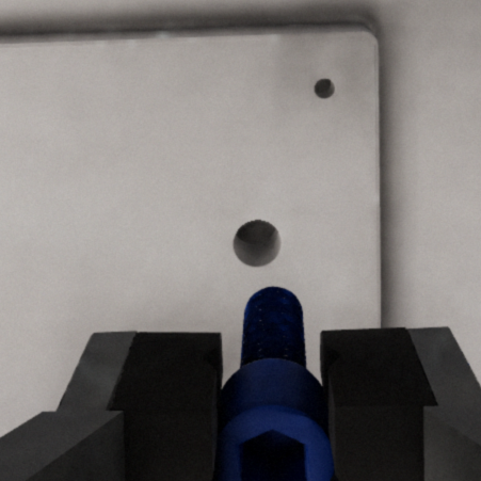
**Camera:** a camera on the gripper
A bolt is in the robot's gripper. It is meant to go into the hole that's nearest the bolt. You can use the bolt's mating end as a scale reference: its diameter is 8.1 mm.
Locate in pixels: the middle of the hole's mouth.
[257, 243]
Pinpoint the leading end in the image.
[273, 312]
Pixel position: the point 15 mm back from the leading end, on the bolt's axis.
[273, 380]
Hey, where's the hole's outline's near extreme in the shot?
[254, 220]
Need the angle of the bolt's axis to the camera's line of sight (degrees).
29
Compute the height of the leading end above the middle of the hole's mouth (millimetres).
34.9
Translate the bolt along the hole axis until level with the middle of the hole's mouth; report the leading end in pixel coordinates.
[257, 210]
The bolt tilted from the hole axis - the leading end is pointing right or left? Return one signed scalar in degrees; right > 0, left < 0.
5
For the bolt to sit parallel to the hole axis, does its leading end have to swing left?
yes
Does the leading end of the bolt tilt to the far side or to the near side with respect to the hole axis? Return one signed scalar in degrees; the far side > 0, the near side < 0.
1
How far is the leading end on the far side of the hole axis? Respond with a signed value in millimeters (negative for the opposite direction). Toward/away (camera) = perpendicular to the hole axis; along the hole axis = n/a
-6.3
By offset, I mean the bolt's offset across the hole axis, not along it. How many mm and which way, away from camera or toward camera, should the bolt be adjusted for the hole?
6.3 mm away from the camera.
